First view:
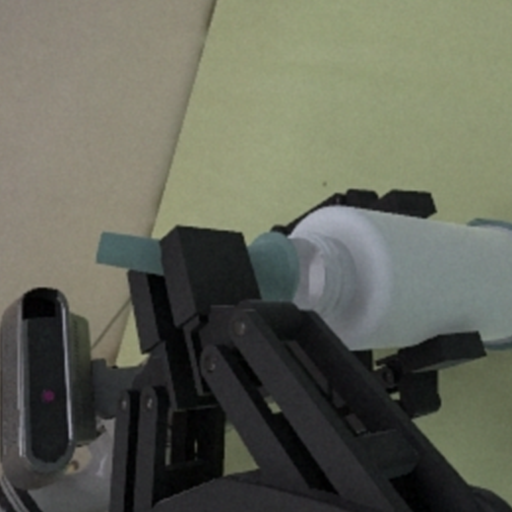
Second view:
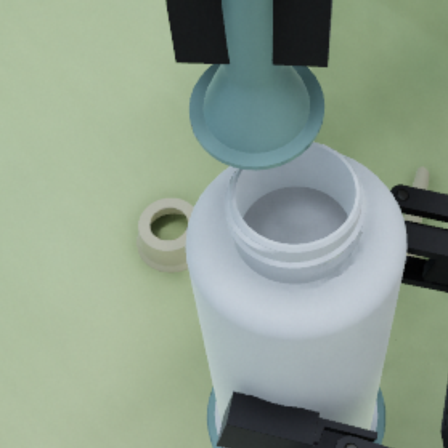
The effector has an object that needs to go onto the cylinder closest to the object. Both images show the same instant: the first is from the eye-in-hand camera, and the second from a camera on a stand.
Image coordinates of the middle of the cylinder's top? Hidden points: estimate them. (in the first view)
[295, 275]
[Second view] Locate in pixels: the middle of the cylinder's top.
[295, 191]
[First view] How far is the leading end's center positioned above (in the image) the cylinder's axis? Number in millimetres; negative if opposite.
-0.3
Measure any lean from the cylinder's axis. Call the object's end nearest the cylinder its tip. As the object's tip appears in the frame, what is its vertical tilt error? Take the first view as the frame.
Tip tilted down
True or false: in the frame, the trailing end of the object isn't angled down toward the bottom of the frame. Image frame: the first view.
True
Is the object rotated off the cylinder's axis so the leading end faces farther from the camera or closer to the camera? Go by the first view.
Closer
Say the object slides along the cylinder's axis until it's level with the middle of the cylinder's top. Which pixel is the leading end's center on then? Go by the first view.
[315, 277]
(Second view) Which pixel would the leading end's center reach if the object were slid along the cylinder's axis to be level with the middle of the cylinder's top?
[261, 172]
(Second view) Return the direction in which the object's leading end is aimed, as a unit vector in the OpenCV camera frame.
[0.06, 0.29, 0.96]
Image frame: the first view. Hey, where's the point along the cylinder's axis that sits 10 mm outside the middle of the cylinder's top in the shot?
[269, 273]
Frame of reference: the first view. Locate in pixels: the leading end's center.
[269, 274]
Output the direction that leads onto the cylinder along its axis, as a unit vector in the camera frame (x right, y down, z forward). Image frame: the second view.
[0.07, 0.37, 0.93]
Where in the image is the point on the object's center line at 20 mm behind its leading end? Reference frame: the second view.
[250, 28]
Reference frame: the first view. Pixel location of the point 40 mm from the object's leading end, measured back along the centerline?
[127, 251]
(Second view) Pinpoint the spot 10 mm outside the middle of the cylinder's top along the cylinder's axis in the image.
[294, 157]
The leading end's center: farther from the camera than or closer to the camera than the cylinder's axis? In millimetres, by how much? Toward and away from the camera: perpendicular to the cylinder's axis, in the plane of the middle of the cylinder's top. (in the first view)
Closer, 7.4 mm
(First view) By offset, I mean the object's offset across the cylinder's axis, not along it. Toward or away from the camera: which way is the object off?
Toward the camera
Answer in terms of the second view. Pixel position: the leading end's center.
[256, 110]
